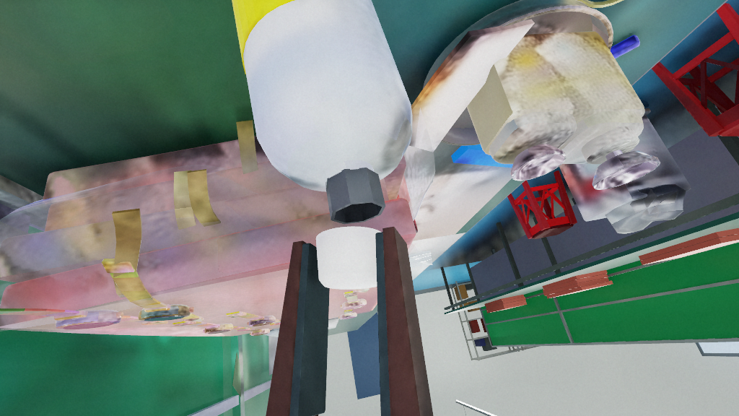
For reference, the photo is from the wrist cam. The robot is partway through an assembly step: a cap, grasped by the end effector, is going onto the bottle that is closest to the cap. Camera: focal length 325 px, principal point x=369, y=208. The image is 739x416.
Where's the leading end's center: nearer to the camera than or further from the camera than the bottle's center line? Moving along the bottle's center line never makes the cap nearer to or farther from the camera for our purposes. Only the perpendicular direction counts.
Further
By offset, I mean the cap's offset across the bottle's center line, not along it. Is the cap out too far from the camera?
Yes
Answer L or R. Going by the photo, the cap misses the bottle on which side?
L
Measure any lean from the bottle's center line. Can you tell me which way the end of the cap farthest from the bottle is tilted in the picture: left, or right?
Left
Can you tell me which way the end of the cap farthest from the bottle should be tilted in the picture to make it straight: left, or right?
Right
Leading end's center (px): x=350, y=238
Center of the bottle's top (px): x=357, y=213
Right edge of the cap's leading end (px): x=384, y=236
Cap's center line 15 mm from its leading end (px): x=351, y=274
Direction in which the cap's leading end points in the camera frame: [-0.05, -0.92, 0.39]
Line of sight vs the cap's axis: 72°
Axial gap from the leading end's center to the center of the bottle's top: 8.5 mm
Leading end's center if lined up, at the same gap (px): x=361, y=232
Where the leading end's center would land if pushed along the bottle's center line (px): x=346, y=219
